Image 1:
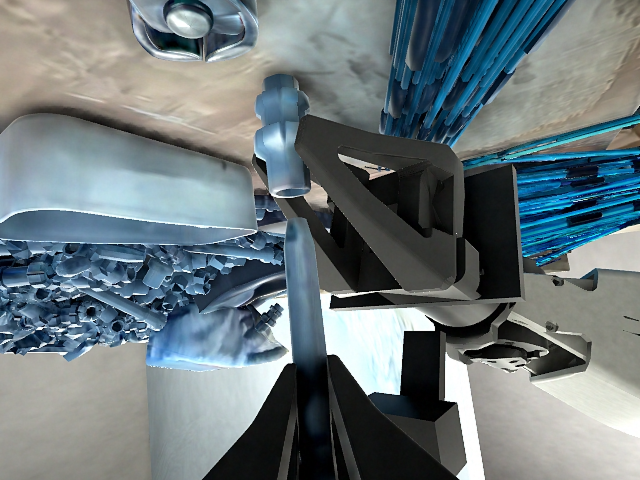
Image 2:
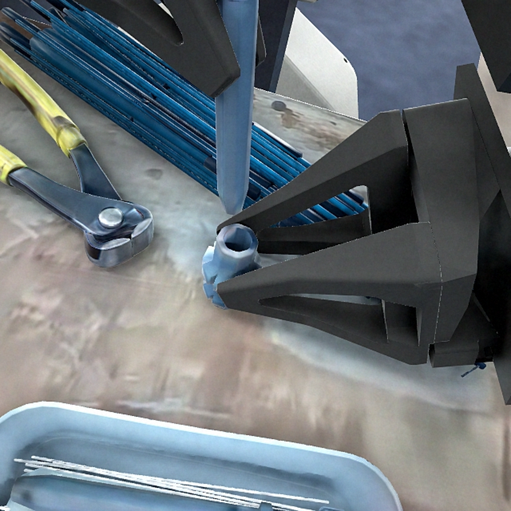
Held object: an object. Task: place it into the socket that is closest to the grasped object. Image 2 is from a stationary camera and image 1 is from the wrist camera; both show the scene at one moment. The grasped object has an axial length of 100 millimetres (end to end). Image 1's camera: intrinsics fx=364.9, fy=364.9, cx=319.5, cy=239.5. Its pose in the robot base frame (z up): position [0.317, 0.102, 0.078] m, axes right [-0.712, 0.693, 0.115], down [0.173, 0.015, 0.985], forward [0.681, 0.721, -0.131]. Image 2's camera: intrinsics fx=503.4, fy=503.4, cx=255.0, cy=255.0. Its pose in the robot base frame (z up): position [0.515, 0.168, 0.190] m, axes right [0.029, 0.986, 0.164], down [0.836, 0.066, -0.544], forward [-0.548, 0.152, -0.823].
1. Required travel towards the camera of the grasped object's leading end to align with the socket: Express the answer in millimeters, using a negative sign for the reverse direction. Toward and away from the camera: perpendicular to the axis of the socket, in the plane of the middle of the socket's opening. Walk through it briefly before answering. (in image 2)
Image 2: leading end at [232, 207], socket at [237, 239]
Image 1: leading end at [296, 220], socket at [290, 192]
Let g be the gap along the axis, d the offset away from image 2's camera, and s the offset to the right in image 2
s ≈ -4.2 mm
In image 2 it looks 10.3 mm out along the axis: 0.59 g + 0.81 d + 0.02 s = 10.3
In image 1 it looks 9.7 mm out along the axis: 0.96 g - 0.16 d + 0.21 s = 9.7
Solving: g = 11.7 mm, d = 4.3 mm
Answer: 4.3
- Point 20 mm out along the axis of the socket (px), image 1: [296, 247]
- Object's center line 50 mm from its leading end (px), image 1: [311, 376]
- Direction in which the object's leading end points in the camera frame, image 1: [-0.11, -0.95, 0.28]
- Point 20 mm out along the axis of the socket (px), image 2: [246, 204]
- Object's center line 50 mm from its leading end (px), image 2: [235, 76]
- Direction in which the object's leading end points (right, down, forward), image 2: [-0.05, 0.63, 0.77]
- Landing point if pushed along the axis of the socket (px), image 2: [228, 227]
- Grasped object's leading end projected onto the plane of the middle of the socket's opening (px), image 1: [292, 187]

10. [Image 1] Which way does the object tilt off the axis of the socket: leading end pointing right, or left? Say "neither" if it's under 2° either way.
neither
